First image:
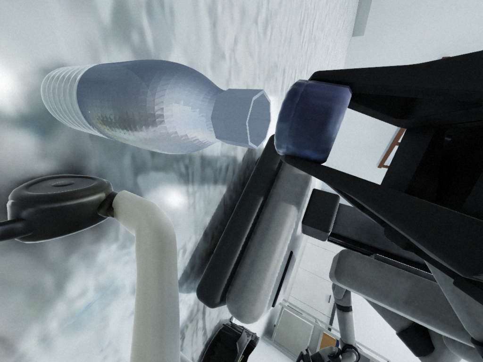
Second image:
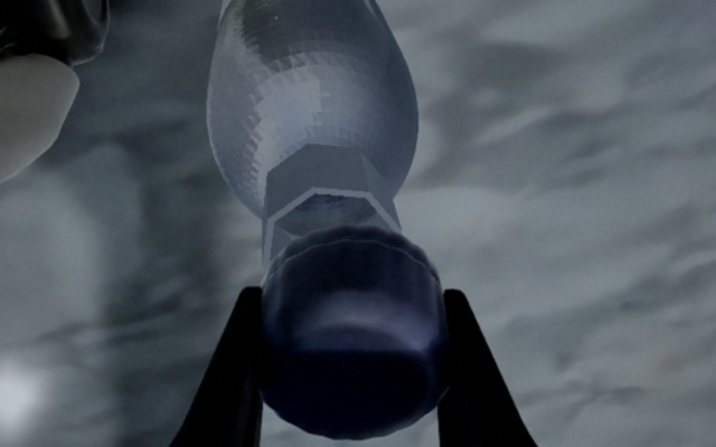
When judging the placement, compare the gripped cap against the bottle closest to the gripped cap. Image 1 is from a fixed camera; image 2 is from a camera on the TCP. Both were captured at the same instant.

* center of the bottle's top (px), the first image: (260, 121)
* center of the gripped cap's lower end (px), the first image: (285, 119)
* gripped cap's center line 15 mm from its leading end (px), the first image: (317, 125)
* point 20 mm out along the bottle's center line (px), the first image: (298, 125)
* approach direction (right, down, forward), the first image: [-0.85, -0.26, 0.45]
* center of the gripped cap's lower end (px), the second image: (351, 290)
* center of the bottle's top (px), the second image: (331, 248)
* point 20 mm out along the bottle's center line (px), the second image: (340, 306)
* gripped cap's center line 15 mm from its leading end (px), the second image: (352, 345)
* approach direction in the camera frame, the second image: [-0.10, -0.50, 0.86]
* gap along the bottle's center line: 12.5 mm
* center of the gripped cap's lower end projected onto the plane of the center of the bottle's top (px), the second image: (345, 255)
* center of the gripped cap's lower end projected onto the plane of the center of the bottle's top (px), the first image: (262, 116)

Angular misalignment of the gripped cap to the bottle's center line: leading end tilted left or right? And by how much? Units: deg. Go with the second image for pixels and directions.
5 degrees right

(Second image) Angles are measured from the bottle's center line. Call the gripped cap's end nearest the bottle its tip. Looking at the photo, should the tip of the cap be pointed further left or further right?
It should be pointed further left.

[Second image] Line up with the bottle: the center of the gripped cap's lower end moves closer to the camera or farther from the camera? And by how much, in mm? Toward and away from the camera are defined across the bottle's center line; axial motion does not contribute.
2.1 mm closer

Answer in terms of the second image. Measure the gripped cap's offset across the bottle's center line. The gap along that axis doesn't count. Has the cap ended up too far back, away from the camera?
Yes

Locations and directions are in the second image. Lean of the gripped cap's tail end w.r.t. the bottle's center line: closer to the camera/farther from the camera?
farther
